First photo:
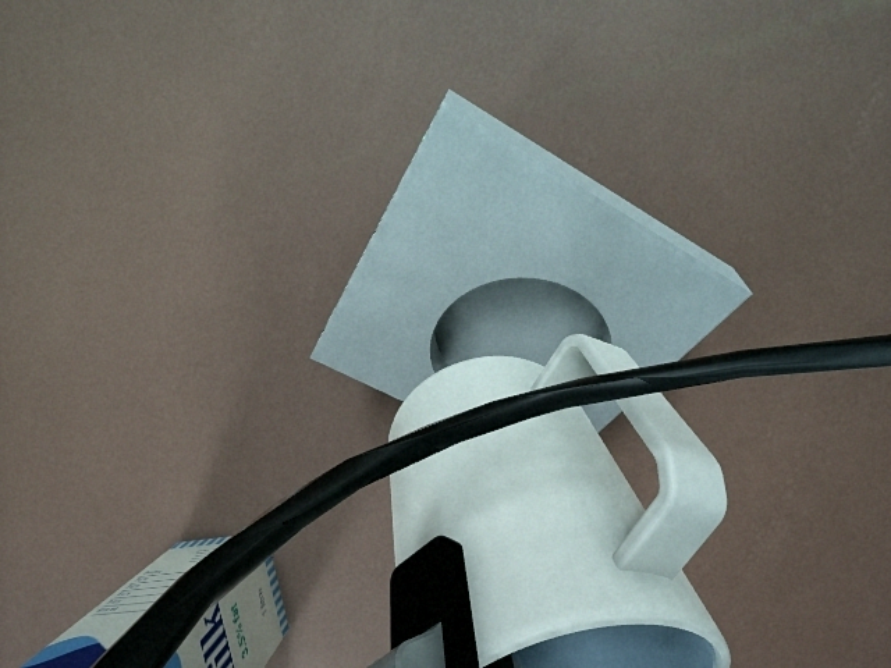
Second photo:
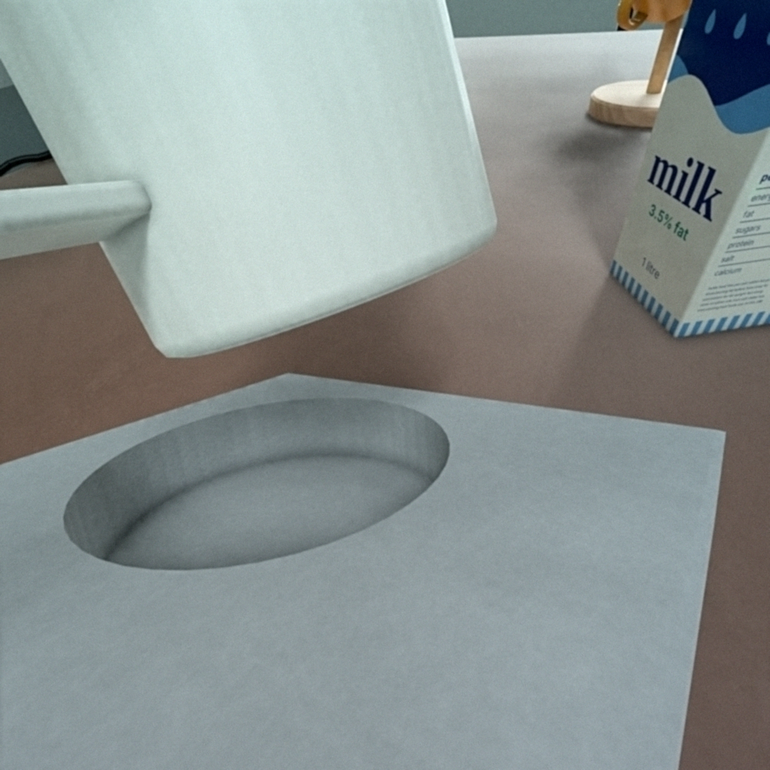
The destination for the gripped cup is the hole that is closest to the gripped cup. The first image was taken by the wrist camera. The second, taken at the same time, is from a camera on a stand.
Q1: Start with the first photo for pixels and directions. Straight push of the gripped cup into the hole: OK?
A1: Not yet. Swing the gripped cup's rear end 14° left and 3° to the far side, pivoting on its leading end. Shift the gripped cup 15 mm right and 14 mm to the near side. Then slide it straight in.
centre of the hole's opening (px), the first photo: [519, 356]
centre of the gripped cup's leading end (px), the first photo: [483, 432]
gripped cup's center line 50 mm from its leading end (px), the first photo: [515, 533]
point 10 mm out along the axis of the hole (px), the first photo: [519, 370]
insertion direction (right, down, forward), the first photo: [0.09, -0.58, 0.81]
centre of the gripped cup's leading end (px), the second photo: [333, 295]
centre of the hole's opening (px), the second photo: [272, 452]
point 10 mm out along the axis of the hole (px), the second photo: [265, 411]
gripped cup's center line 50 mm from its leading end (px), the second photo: [243, 59]
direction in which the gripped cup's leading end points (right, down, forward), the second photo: [0.33, 0.90, 0.29]
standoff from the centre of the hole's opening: 33 mm
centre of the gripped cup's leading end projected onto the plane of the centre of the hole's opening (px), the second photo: [348, 426]
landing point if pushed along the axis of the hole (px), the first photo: [485, 380]
